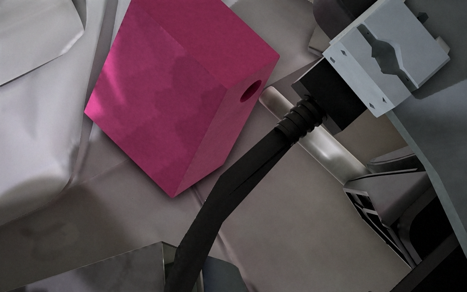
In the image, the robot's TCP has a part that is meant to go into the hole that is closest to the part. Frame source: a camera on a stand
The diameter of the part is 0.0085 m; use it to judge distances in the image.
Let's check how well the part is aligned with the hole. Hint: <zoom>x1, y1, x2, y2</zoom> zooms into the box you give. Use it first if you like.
<zoom>220, 50, 360, 190</zoom>
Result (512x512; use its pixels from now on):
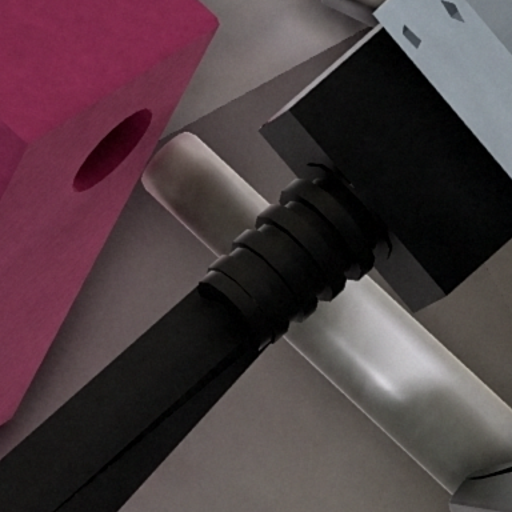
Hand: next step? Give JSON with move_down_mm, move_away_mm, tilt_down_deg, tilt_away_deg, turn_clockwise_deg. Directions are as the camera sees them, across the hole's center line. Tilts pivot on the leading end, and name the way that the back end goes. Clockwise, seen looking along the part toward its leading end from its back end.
{"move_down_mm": 2.6, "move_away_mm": -4.2, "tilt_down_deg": 0, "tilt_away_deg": 1, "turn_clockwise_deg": 0}
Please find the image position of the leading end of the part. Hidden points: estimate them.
x=163, y=156
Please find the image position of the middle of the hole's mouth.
x=112, y=150
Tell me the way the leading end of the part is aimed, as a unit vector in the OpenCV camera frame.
[-0.70, -0.66, 0.27]
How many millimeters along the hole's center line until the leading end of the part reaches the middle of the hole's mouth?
2 mm
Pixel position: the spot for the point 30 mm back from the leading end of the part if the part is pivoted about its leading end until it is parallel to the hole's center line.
x=416, y=394
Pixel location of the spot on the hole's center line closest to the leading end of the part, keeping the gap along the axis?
x=132, y=169
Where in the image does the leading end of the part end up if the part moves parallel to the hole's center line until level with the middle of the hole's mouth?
x=143, y=137
